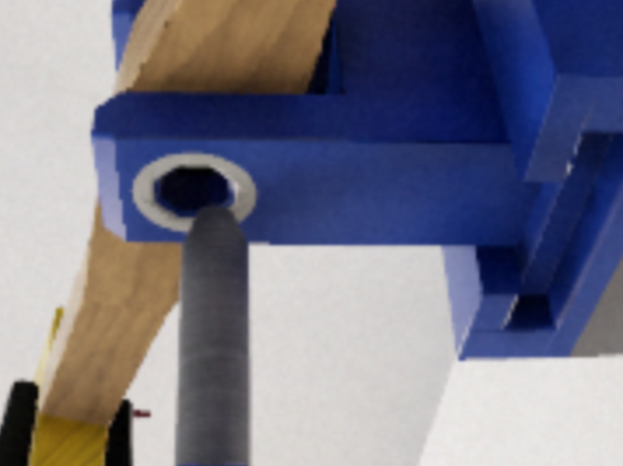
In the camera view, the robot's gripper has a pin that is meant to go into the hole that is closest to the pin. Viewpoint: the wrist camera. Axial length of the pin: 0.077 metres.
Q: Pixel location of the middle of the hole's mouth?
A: (193, 194)
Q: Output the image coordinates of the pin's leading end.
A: (215, 214)
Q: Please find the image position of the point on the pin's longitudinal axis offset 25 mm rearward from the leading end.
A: (213, 405)
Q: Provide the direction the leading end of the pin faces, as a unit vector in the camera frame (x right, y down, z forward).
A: [0.04, -0.78, 0.63]
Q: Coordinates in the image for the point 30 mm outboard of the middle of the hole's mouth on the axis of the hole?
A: (184, 419)
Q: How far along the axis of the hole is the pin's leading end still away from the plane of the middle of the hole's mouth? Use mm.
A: 1.8 mm
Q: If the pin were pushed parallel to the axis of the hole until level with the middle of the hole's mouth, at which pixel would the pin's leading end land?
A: (215, 203)
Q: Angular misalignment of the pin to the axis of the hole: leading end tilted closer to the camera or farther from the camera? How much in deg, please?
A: Closer, 4°
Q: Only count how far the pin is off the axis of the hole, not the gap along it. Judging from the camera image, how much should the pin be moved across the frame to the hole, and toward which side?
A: 2.7 mm toward the left
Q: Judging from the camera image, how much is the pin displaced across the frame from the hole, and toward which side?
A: 2.7 mm toward the right
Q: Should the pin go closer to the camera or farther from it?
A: Closer
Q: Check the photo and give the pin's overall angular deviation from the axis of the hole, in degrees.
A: 4°
